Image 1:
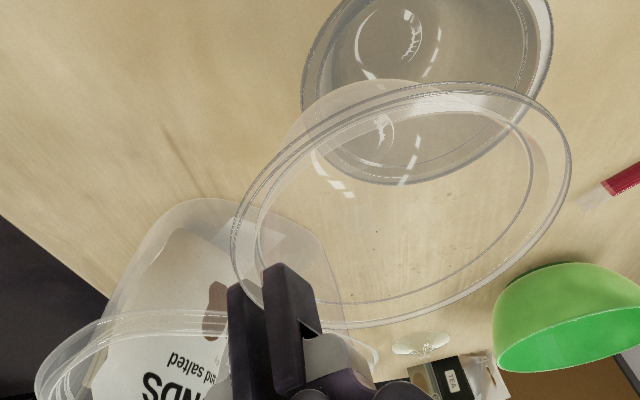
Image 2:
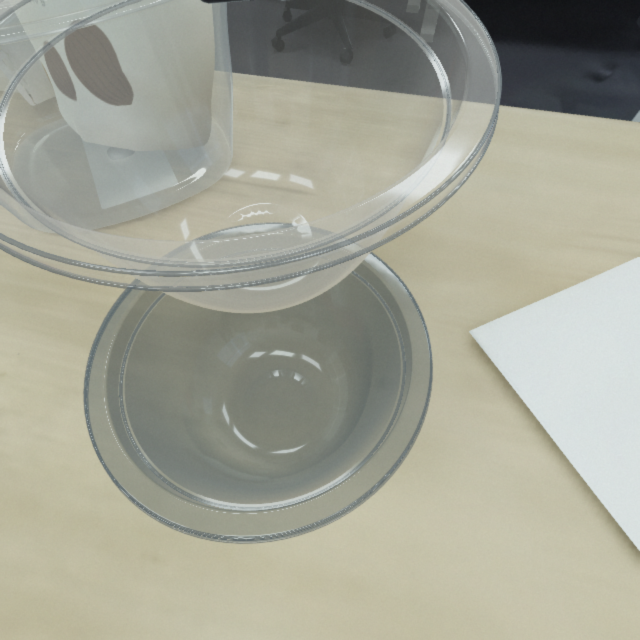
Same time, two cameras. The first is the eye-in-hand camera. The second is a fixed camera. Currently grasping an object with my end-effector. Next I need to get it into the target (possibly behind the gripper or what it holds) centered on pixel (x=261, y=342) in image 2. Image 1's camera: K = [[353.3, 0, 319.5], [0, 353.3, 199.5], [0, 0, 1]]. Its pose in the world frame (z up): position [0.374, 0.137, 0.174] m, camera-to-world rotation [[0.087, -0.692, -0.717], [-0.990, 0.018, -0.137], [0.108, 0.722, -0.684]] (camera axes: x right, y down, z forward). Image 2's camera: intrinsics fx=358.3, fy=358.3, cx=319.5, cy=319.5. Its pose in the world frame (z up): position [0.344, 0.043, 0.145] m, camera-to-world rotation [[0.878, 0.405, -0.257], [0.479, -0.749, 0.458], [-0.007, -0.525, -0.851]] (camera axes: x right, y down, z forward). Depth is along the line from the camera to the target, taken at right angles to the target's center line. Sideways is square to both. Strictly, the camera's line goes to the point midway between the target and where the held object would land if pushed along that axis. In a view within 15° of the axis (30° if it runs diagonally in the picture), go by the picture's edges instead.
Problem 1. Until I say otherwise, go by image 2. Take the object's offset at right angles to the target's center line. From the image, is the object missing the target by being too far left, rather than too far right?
No
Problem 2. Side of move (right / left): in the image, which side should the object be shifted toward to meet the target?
Left
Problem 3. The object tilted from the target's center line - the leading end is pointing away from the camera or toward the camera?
away
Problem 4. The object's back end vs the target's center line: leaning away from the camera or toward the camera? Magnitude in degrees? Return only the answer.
toward, 5 deg
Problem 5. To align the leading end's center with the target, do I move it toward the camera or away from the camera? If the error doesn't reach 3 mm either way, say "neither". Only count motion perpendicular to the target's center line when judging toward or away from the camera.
toward
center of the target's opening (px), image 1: [424, 97]
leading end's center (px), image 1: [355, 141]
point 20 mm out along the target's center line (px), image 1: [442, 126]
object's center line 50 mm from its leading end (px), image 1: [399, 236]
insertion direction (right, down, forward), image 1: [-0.11, -0.72, 0.68]
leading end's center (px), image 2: [263, 241]
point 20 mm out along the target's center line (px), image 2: [249, 302]
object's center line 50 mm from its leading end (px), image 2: [226, 67]
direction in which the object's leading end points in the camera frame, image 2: [0.00, 0.44, 0.90]
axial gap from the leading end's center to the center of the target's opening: 8 mm
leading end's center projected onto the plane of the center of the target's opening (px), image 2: [267, 259]
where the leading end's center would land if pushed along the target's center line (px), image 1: [351, 129]
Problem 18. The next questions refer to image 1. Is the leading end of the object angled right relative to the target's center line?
no
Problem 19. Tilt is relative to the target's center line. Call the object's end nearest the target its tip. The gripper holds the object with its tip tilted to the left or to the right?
The tip is tilted to the left.
